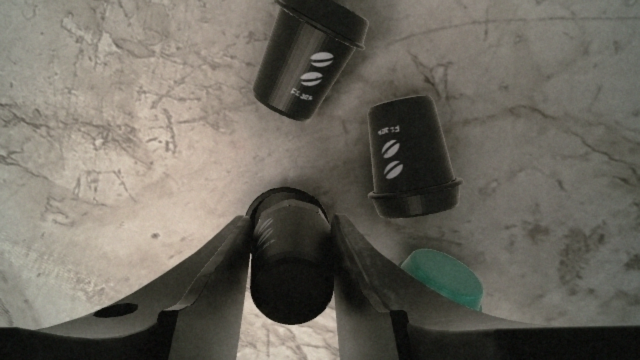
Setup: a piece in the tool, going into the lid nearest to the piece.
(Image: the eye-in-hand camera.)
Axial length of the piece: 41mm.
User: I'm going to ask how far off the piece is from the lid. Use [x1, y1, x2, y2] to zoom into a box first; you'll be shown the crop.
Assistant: [230, 150, 410, 330]
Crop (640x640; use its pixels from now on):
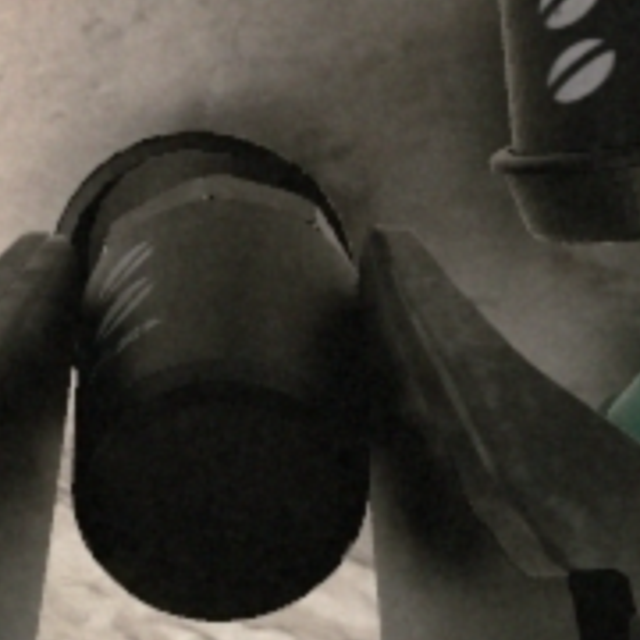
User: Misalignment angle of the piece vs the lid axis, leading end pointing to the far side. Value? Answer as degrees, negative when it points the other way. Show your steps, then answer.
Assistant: Leading end at [224, 300]
30 mm back along its center line: [222, 440]
If it were straight, that would be at [192, 414]
The difference has a component of 17.1 px to the far side
At about 10.15 px/mm, that's 17.1 / 10.15 = 1.7 mm
Its rear end leans asin(1.7 / 30) = 3° that way, so its leading end points to the near side
Final answer: -3
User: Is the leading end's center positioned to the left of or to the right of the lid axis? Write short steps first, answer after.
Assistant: Leading end at [224, 300], lid at [200, 283]
Gap along the axis ≈ 10.3 mm
Pushed straight in, it lands at [233, 270]
Its miss has a component of 27.5 px right
Scale that way ≈ 8.47 px/mm
Offset = 27.5 / 8.47 = 3.2 mm
Final answer: right
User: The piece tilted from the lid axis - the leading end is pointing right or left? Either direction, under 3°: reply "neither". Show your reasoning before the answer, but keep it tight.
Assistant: Leading end at [224, 300]
30 mm back along its center line: [222, 440]
If it were straight, that would be at [192, 414]
The difference has a component of 36.5 px right
At about 10.95 px/mm, that's 36.5 / 10.95 = 3.3 mm
Its rear end leans asin(3.3 / 30) = 6° that way, so its leading end points left
Final answer: left
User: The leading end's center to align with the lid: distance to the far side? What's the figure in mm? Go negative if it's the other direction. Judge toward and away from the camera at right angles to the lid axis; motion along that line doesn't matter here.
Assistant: 2.6
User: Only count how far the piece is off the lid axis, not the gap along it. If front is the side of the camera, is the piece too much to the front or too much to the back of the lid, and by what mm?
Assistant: Too much to the front, 2.6 mm.
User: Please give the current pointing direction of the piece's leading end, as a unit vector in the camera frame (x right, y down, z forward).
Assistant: [-0.05, -0.30, 0.95]
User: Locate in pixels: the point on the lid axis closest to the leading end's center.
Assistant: [189, 313]
